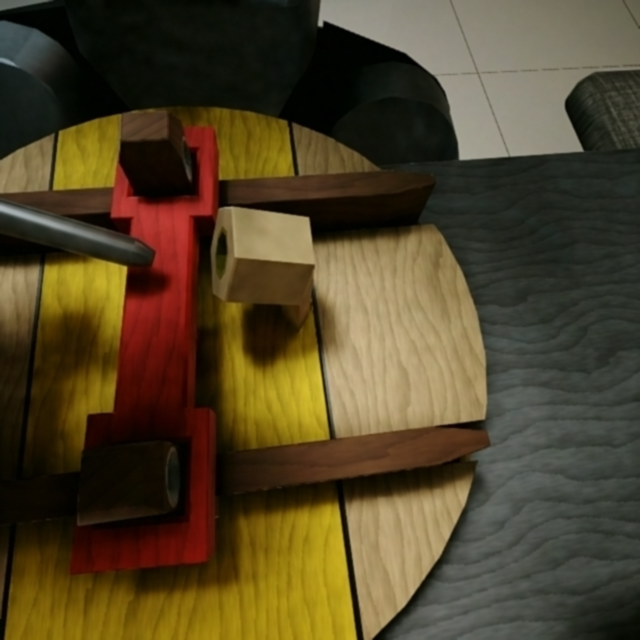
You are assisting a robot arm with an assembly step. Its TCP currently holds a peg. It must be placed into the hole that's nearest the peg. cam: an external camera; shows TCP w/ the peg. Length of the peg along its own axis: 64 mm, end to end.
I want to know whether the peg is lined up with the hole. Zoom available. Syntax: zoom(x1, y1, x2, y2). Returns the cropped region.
zoom(0, 120, 290, 410)
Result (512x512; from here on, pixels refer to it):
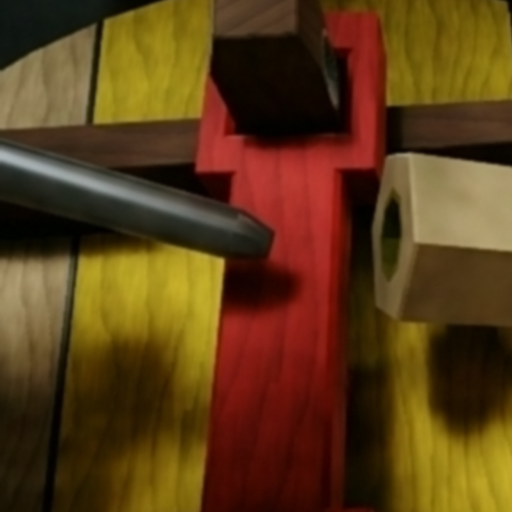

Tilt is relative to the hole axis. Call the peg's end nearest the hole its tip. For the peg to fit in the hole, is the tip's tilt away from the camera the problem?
No

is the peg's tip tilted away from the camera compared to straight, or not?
no

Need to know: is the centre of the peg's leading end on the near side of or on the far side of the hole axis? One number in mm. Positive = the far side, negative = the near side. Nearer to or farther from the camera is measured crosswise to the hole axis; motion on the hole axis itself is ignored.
1.1

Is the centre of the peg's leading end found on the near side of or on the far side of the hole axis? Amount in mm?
far side, 1.1 mm

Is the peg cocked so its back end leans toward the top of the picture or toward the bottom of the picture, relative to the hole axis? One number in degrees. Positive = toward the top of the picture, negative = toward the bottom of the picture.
11.6

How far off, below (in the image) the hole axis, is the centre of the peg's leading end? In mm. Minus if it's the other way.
2.8

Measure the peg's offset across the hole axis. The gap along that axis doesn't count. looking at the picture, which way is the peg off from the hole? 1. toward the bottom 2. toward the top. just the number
1

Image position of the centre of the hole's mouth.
[390, 235]

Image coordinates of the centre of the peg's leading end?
[272, 244]

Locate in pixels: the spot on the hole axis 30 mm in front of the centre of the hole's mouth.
[165, 214]

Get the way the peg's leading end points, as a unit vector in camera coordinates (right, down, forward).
[0.90, 0.24, 0.36]

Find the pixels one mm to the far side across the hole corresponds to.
1.6

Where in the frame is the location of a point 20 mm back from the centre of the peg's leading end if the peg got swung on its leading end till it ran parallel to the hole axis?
[109, 231]

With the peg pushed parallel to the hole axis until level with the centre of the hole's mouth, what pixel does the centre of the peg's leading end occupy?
[388, 253]

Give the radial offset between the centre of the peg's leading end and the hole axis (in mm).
3.0 mm
